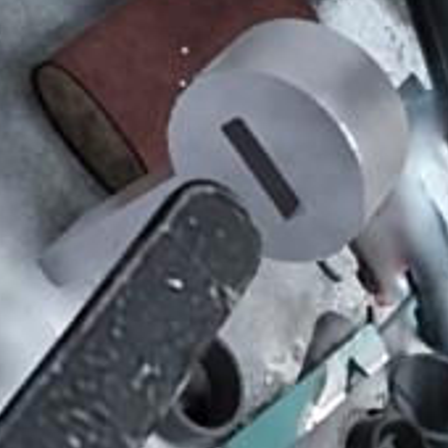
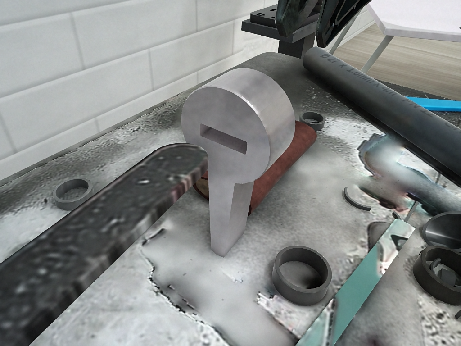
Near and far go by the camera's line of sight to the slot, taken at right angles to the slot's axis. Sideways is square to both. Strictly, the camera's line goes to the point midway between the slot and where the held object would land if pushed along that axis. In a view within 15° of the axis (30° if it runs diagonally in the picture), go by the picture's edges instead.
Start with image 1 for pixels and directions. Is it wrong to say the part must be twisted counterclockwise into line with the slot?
Yes

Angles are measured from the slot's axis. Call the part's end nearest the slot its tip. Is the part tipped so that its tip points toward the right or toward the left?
Its tip points toward the left.

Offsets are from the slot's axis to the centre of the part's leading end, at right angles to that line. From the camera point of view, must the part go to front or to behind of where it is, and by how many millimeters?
To behind, 4.1 mm
